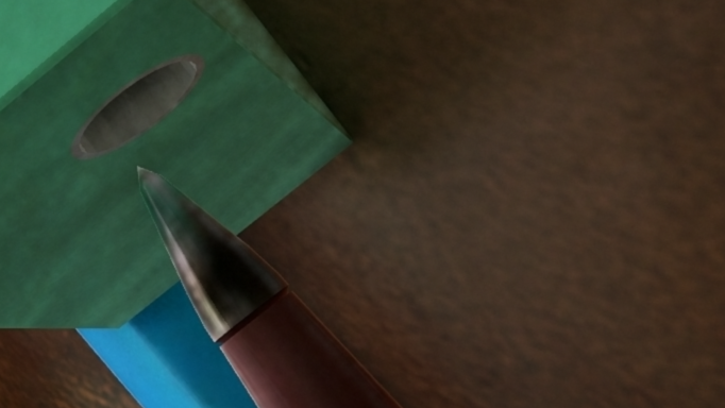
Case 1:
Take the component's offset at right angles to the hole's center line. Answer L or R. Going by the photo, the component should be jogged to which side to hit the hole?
R

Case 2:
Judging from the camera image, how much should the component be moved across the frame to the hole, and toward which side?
3.1 mm toward the right

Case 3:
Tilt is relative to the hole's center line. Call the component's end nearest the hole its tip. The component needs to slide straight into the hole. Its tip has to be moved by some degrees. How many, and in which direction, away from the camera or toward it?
7 degrees, away from the camera.

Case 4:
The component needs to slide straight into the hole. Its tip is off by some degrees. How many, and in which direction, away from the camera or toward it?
7 degrees, toward the camera.

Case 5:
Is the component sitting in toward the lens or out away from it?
out
